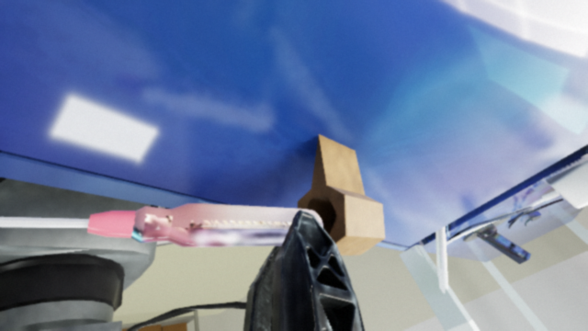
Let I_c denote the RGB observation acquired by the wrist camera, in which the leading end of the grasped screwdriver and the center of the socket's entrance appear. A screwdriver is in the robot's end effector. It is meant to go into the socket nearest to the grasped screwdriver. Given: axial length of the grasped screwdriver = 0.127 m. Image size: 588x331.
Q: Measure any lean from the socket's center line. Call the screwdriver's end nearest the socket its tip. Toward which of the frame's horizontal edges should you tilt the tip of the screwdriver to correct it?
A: Toward the bottom edge
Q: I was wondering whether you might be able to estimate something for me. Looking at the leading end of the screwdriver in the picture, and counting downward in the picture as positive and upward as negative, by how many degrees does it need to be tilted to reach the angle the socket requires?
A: +3°
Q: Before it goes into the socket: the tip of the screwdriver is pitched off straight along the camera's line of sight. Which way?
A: Toward the lens
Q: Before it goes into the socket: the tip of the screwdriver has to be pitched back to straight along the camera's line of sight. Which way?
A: Away from the lens
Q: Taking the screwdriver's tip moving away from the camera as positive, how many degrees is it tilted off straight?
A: -8°
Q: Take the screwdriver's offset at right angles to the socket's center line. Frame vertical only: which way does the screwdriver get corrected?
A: Toward the top
